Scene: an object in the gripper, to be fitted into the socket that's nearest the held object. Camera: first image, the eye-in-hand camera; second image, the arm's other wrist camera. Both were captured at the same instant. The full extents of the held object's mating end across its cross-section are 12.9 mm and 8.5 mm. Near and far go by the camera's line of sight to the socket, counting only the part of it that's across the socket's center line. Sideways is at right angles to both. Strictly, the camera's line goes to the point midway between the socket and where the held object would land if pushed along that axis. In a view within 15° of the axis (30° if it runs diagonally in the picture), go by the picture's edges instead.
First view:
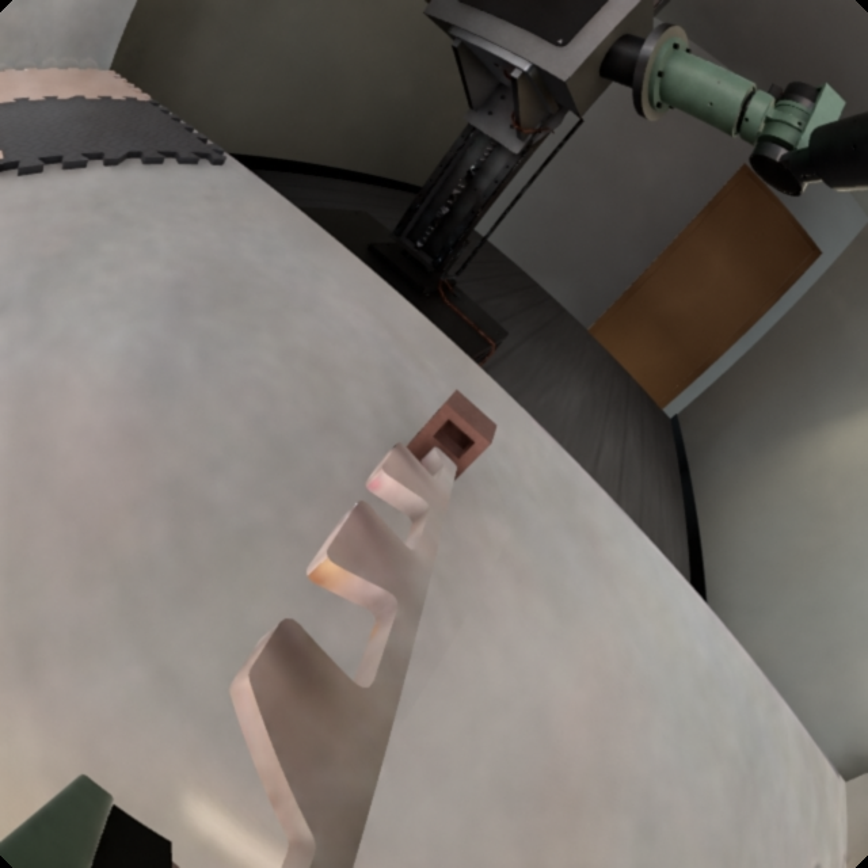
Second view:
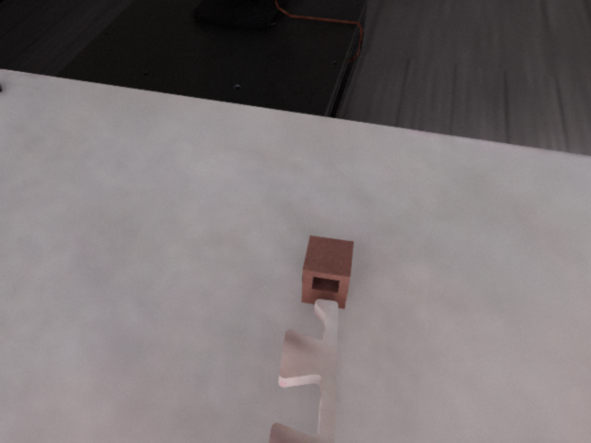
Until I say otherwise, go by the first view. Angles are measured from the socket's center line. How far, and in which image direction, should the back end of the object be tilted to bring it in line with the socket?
4.8° to the left
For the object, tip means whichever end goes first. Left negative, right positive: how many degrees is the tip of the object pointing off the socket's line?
-4.8°
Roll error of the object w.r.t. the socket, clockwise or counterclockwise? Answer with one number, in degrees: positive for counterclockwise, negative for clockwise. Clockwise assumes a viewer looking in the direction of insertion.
-3.3
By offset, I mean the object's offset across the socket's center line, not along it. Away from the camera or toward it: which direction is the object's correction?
Toward the camera.
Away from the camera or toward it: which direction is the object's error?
Away from the camera.
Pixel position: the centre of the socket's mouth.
[453, 439]
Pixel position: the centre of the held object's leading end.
[439, 462]
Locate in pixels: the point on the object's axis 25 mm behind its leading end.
[431, 487]
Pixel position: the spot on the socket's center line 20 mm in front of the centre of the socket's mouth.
[444, 455]
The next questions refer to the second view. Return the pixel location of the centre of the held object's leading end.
[325, 304]
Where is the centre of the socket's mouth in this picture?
[325, 284]
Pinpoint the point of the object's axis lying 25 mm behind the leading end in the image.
[323, 342]
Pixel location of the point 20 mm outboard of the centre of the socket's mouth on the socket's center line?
[320, 314]
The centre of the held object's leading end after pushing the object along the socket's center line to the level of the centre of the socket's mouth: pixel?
[327, 295]
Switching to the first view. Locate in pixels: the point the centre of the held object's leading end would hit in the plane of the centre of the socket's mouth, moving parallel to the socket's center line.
[442, 456]
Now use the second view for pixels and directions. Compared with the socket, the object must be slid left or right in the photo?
Left
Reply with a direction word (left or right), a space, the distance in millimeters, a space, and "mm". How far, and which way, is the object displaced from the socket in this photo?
right 2 mm
